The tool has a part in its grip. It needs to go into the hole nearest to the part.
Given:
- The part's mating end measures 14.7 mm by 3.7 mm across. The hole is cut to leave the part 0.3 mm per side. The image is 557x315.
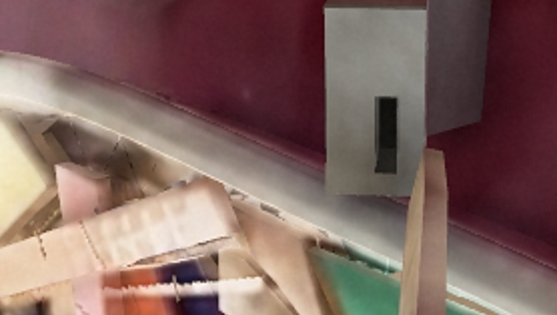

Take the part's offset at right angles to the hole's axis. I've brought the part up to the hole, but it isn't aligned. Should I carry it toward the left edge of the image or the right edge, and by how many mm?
The left edge, 8.3 mm

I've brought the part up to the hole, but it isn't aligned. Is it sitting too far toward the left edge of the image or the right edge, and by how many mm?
The right edge, 8.3 mm

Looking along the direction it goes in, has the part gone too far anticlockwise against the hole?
No

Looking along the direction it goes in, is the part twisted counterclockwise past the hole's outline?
No.

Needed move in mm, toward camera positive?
5.6 mm

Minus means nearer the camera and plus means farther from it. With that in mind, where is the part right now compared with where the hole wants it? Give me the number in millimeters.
+5.6 mm

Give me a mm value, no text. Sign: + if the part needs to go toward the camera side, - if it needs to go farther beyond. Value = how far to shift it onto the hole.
5.6
